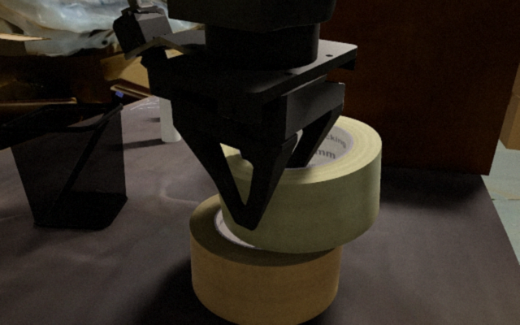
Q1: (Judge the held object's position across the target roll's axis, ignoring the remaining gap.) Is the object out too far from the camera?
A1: Yes

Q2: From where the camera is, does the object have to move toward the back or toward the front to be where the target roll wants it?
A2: front

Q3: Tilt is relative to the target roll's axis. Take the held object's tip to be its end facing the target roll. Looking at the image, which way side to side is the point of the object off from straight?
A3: Right

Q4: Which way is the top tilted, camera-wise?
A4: Toward the camera.

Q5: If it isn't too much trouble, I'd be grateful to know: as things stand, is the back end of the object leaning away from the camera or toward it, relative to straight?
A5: Toward

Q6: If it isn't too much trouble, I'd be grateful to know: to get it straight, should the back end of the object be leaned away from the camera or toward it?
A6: Away

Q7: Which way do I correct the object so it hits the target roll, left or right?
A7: left

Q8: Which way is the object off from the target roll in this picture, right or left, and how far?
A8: Right, 22.4 mm
